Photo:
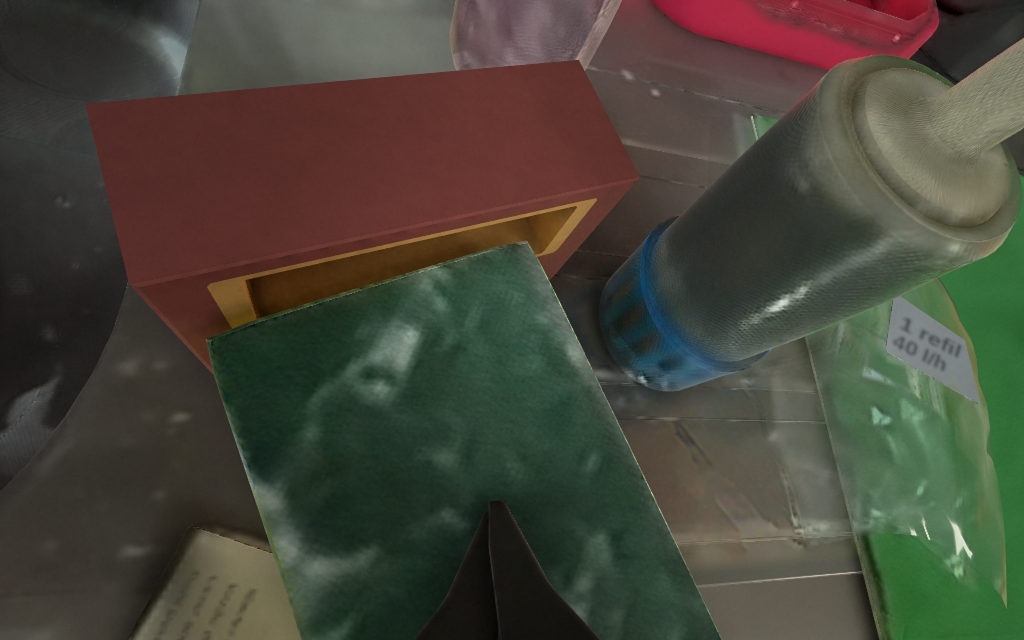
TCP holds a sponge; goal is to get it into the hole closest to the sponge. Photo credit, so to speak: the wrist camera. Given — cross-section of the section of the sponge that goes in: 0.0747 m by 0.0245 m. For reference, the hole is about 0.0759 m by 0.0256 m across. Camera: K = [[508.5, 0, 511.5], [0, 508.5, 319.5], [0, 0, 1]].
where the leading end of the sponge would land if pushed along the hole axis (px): (379, 290)
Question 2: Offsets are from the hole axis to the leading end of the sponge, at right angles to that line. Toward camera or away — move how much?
6 mm toward the camera.
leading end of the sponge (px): (381, 296)
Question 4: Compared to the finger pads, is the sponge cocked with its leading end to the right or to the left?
left
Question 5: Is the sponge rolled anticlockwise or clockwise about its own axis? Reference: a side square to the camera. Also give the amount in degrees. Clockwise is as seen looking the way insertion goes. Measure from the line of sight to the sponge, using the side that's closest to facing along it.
9.9 degrees clockwise
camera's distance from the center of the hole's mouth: 12.2 cm
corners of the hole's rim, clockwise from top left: (238, 281), (579, 204), (542, 253), (259, 327)
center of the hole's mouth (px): (424, 264)
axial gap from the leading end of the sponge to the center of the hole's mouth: 0.2 cm
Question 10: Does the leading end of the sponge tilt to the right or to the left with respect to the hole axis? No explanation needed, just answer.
left
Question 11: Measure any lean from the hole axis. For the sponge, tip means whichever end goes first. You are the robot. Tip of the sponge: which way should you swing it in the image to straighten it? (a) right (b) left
a
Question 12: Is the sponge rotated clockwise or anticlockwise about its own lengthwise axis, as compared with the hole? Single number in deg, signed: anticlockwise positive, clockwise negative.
1.6
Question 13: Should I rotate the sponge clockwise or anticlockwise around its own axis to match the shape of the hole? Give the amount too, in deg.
1.6 degrees clockwise
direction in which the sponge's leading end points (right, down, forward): [-0.41, -0.90, 0.18]
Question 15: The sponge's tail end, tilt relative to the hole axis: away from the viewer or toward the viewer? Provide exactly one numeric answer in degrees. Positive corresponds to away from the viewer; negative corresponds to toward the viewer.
2.1
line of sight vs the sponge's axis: 71.7 degrees
